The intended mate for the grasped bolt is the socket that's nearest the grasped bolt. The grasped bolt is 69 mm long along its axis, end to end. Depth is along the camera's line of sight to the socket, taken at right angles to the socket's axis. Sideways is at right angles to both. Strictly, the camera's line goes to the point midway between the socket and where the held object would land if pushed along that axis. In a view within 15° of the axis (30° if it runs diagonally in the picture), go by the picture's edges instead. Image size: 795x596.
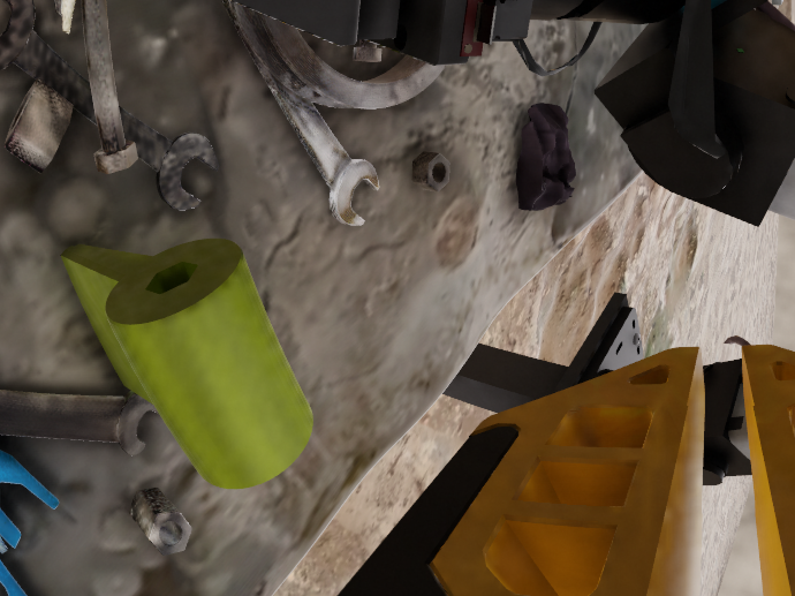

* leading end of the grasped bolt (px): (117, 164)
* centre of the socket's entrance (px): (171, 277)
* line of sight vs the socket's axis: 69.1°
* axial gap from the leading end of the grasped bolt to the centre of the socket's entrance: 29.1 mm
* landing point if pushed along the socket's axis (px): (159, 281)
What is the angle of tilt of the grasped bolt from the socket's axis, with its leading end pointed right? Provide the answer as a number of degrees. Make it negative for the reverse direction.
-3.6
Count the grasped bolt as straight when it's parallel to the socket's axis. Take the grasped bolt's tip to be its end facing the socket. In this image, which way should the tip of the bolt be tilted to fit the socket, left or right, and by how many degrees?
Right, 3.6 degrees
